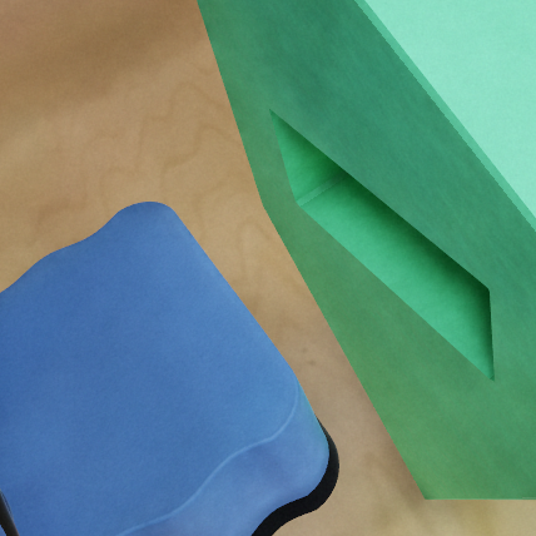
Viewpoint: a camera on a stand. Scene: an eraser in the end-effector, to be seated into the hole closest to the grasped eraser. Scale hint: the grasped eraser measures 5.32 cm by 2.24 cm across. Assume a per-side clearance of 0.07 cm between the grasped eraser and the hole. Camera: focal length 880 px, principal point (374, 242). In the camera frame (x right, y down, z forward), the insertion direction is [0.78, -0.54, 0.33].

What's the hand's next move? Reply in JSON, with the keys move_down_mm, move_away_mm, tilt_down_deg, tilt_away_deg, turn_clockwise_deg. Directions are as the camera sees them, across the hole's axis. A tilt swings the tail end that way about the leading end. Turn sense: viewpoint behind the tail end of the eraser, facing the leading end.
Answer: {"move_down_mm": 0.0, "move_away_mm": 0.2, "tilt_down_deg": 0, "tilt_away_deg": -8, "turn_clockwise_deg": 2}
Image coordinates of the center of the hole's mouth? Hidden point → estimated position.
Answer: (376, 238)
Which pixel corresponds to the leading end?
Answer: (255, 322)
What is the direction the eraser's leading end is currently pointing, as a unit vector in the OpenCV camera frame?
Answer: [0.81, -0.55, 0.21]
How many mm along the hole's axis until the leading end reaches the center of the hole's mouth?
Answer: 24.0 mm
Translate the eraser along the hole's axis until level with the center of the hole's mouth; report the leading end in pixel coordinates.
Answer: (376, 238)
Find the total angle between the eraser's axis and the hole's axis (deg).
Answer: 8 deg
